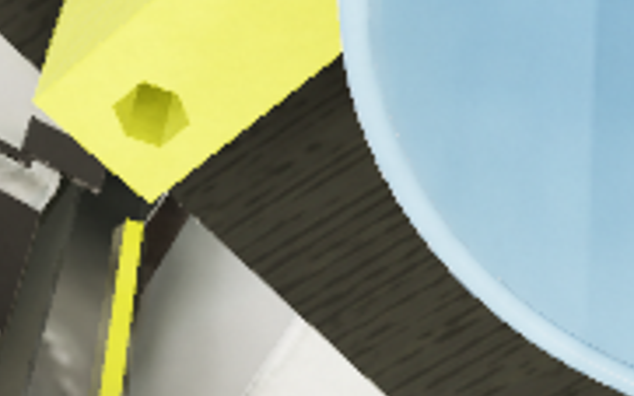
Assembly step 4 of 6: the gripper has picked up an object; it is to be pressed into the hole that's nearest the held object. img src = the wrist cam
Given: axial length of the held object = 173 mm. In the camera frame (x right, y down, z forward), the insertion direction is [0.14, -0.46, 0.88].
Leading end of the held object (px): (131, 231)
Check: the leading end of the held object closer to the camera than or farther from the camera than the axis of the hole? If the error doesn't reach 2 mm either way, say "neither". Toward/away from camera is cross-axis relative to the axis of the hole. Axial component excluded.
Farther
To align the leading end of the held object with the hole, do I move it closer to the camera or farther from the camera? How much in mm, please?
9 mm closer
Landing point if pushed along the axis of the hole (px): (146, 165)
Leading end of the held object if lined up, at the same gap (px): (136, 179)
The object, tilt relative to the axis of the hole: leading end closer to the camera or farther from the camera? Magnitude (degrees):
8.5° farther
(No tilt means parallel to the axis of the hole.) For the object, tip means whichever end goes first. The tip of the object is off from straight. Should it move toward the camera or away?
toward
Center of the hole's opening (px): (151, 114)
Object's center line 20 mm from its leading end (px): (116, 308)
